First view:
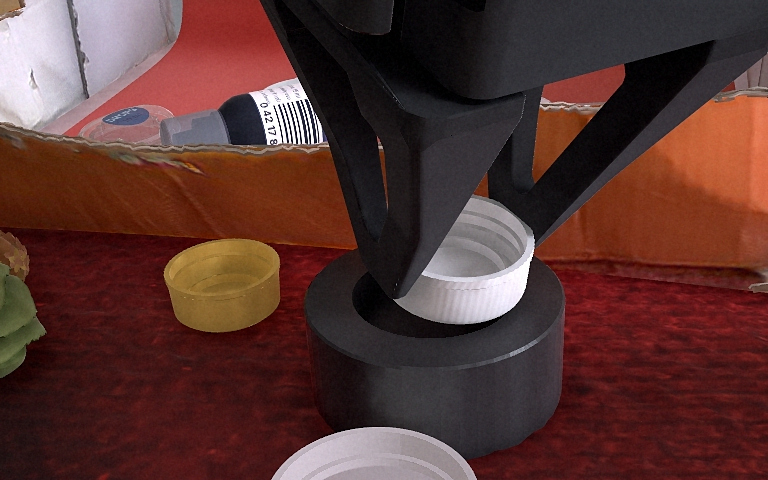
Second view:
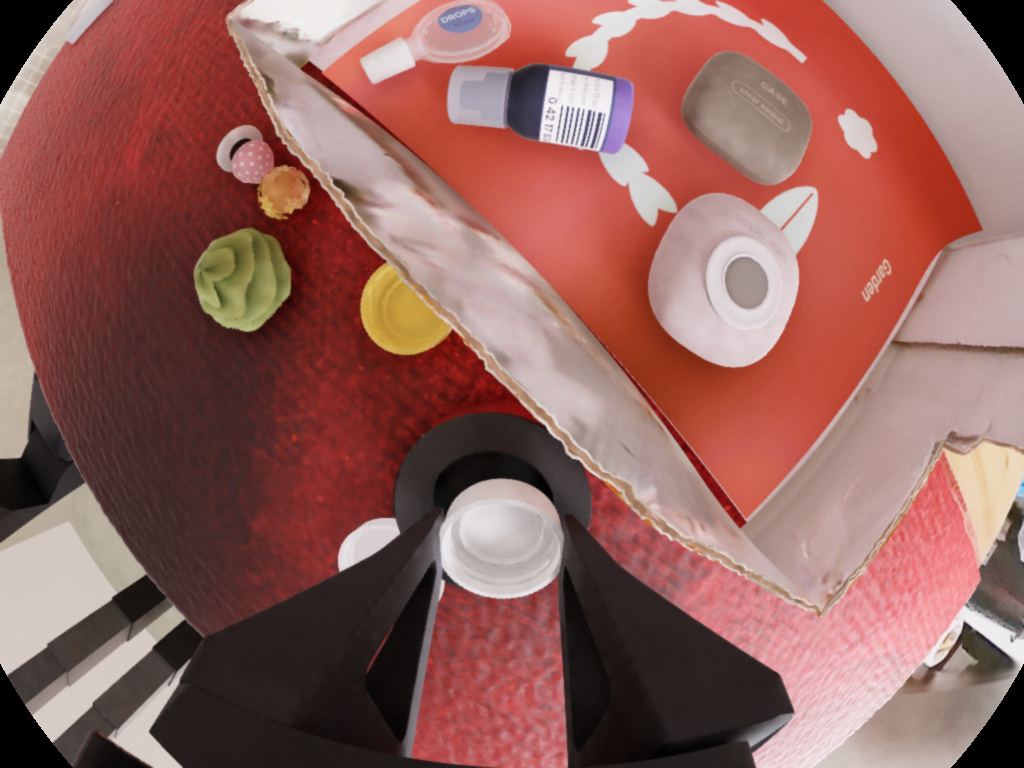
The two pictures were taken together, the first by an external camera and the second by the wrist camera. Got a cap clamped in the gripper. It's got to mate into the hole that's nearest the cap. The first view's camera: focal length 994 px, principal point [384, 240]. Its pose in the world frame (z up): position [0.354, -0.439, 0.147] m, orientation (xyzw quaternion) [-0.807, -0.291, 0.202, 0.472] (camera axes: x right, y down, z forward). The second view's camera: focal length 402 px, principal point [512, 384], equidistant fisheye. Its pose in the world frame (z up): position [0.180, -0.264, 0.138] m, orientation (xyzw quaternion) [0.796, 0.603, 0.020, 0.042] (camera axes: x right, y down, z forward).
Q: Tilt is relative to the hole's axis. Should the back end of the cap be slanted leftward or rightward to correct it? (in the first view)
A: It should be slanted leftward.
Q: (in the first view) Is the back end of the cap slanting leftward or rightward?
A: It slants rightward.
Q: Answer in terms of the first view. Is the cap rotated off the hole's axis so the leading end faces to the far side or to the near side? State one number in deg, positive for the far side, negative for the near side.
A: +7
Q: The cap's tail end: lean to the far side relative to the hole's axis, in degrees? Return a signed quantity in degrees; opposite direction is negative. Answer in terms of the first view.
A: -7
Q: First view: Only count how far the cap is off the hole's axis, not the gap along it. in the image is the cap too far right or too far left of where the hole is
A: too far right
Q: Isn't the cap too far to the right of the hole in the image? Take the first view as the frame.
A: Yes
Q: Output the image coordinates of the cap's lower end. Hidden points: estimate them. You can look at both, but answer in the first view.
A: [453, 281]
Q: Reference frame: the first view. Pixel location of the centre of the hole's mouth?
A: [433, 292]
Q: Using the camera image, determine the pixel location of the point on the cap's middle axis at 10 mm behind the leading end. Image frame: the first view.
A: [456, 247]
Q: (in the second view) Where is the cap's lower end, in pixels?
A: [503, 525]
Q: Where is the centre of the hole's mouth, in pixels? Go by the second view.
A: [491, 512]
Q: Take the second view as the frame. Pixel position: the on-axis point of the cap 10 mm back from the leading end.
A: [501, 545]
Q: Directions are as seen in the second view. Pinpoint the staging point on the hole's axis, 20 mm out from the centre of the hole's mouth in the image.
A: [485, 542]
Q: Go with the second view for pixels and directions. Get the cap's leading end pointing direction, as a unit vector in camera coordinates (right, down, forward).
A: [0.02, -0.24, 0.97]
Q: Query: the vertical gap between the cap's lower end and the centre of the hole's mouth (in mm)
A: 3.0 mm
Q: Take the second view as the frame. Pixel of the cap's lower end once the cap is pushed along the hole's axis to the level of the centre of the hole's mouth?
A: [503, 521]
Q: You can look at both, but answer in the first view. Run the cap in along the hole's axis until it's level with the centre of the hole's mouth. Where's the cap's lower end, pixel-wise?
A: [453, 292]
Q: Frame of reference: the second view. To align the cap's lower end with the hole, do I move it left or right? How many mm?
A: Left, 4.1 mm
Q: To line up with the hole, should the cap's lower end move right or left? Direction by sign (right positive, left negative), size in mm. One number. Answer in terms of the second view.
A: -4.1
